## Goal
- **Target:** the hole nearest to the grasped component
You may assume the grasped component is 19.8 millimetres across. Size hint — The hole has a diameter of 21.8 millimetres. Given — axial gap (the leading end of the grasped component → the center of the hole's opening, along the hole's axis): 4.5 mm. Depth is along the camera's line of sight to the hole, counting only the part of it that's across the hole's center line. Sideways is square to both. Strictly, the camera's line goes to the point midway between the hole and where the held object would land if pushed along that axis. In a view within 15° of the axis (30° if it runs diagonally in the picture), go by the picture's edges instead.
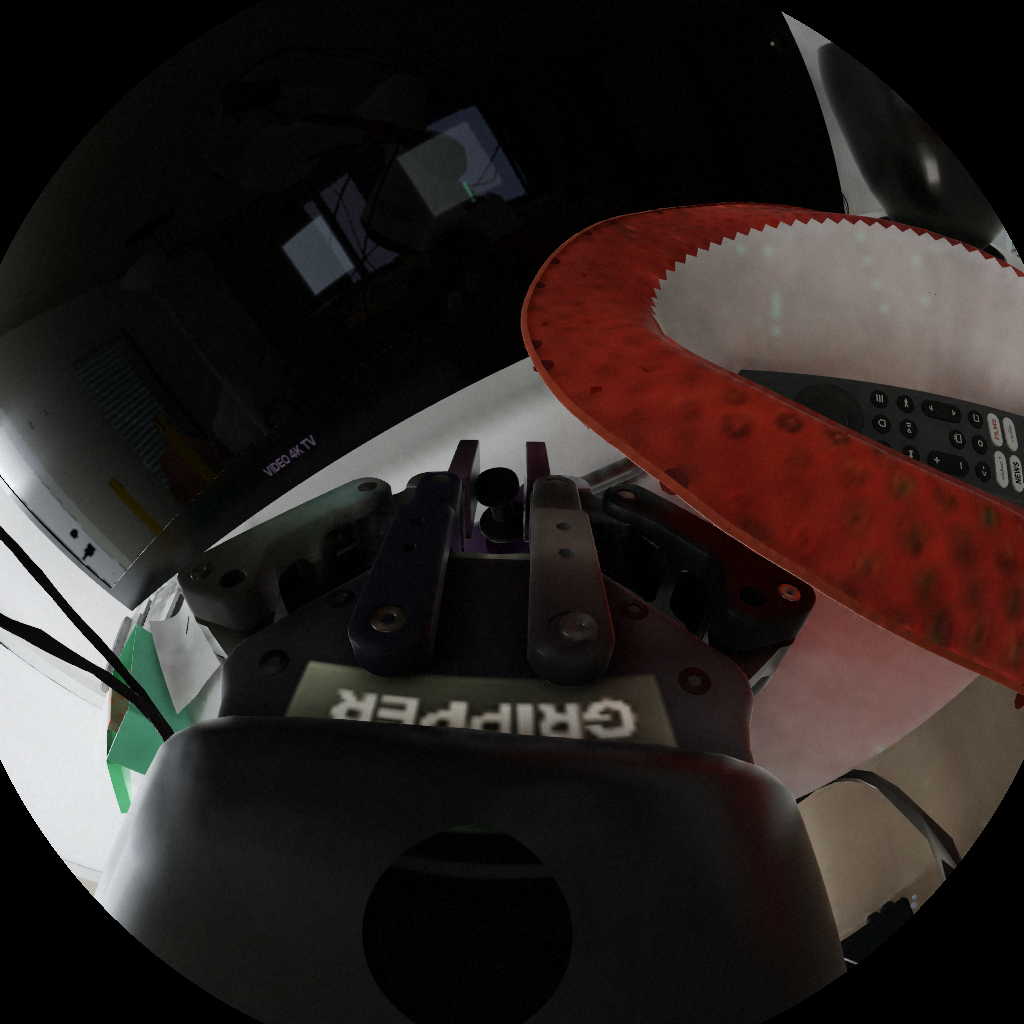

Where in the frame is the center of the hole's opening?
[510, 534]
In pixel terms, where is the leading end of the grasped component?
[506, 523]
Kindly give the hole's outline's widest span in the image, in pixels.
56 px
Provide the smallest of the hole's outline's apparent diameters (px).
40 px
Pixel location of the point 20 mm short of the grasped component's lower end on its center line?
[496, 485]
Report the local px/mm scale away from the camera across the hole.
1.8
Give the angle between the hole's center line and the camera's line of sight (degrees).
45°
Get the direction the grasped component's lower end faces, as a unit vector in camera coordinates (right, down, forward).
[0.17, 0.69, 0.70]
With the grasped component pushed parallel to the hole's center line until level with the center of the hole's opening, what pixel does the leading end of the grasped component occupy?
[511, 530]
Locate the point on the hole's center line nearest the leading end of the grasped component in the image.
[505, 527]
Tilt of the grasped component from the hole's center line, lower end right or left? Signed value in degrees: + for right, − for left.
-16
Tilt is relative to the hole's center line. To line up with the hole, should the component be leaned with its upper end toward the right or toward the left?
Its upper end should be leaned toward the left.
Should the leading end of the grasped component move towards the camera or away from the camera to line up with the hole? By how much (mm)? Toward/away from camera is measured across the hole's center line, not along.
towards, 1.3 mm
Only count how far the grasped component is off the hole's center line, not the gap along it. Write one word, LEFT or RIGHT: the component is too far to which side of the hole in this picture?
RIGHT
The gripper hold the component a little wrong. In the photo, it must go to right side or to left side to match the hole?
Left side
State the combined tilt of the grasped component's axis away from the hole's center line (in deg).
16°
